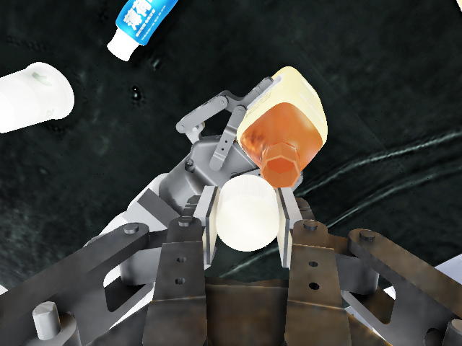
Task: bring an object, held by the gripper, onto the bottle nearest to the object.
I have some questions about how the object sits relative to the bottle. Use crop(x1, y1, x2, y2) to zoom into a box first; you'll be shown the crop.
crop(190, 120, 320, 250)
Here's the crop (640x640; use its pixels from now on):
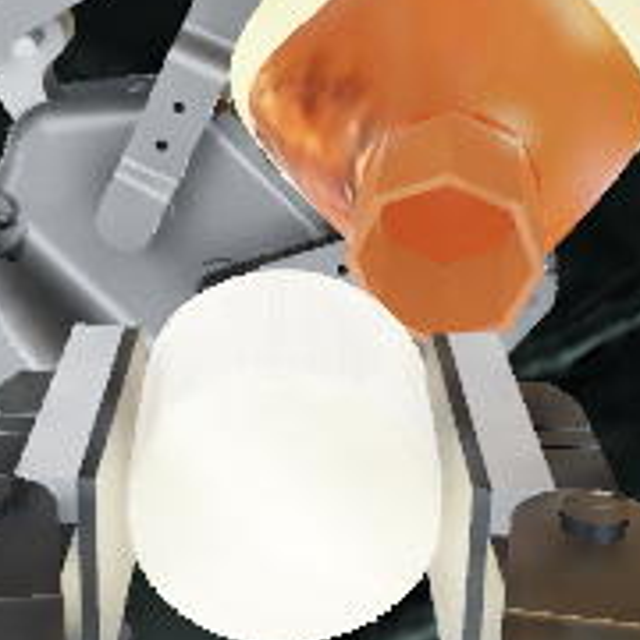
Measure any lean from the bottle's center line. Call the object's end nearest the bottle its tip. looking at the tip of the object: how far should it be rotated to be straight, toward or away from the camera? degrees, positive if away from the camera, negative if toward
-6°
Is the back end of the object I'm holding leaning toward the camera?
Yes.
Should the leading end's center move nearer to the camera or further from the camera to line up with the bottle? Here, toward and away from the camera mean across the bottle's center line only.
Nearer
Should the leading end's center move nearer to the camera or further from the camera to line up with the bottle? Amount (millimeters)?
3.4 mm nearer
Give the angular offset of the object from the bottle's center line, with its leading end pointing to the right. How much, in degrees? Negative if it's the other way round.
-6
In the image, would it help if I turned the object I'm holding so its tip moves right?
Yes
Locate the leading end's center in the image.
(287, 399)
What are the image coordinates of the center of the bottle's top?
(443, 264)
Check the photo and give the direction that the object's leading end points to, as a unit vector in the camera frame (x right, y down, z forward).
[0.06, -0.36, 0.93]
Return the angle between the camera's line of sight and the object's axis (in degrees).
26
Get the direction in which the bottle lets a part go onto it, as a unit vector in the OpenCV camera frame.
[0.17, -0.45, 0.88]
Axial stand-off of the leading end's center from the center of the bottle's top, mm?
31.1 mm
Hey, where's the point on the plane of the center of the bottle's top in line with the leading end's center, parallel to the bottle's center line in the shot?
(317, 270)
